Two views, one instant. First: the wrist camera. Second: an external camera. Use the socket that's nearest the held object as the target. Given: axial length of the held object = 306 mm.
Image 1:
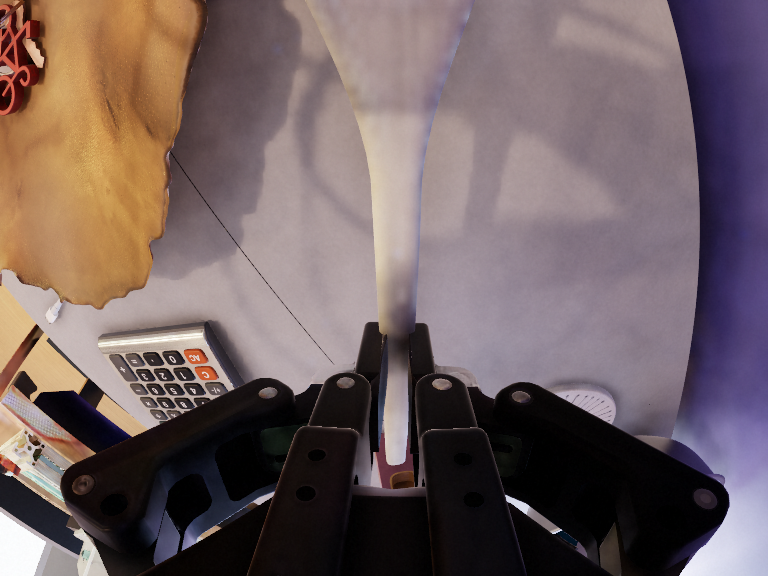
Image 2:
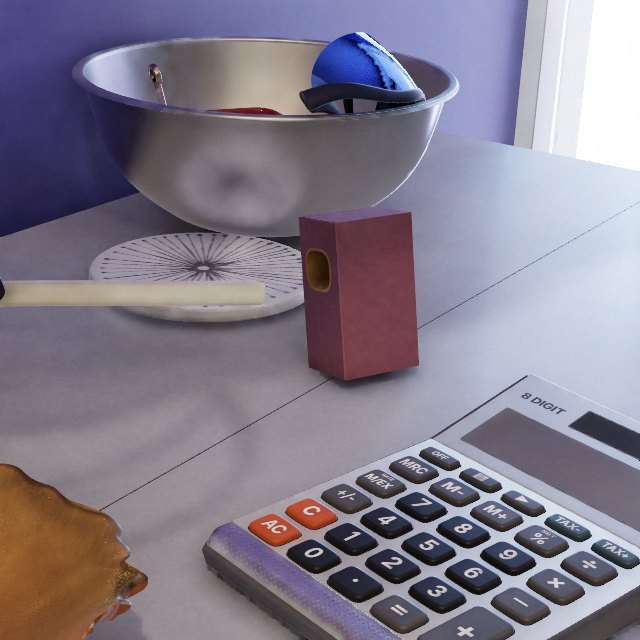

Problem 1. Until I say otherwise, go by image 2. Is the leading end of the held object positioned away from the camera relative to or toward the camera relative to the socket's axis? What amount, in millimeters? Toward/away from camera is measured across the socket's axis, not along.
toward, 4.1 mm
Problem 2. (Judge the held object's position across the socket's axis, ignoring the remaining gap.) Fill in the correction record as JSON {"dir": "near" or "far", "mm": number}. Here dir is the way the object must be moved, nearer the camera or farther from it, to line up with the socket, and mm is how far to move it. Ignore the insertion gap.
{"dir": "far", "mm": 4.1}
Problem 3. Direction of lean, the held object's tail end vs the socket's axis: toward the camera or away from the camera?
toward
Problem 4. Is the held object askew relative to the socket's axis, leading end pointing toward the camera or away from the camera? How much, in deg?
away, 2°
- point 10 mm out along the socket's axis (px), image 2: [295, 273]
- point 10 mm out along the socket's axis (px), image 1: [405, 476]
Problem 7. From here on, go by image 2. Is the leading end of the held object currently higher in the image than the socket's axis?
no
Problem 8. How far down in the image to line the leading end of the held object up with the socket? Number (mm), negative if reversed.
-4.9
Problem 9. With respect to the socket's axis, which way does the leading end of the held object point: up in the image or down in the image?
down
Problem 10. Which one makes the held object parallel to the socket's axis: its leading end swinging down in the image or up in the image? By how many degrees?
up, 7°
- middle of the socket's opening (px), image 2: [318, 269]
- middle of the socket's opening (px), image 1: [404, 482]
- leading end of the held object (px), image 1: [395, 458]
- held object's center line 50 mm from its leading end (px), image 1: [395, 421]
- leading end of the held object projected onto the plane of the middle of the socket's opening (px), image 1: [396, 478]
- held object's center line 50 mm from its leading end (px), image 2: [136, 297]
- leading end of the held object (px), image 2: [259, 292]
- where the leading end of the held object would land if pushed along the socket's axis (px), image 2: [325, 281]
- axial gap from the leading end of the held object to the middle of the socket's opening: 28.5 mm
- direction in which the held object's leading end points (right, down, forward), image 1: [0.03, 0.73, 0.69]
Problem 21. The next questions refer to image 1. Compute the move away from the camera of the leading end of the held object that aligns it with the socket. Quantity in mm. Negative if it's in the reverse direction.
-3.0
